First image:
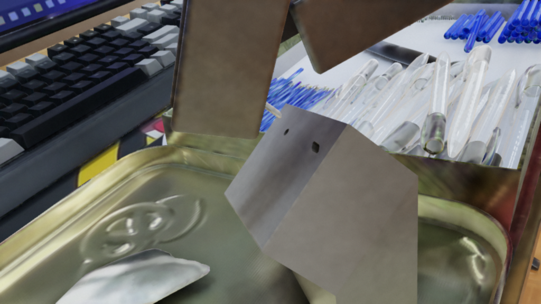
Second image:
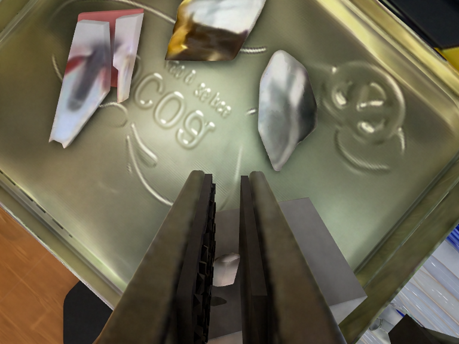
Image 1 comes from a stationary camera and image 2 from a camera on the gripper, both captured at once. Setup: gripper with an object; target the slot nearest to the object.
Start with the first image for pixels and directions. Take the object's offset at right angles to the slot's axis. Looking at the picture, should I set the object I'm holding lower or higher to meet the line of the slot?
lower

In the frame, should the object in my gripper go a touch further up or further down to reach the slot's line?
down
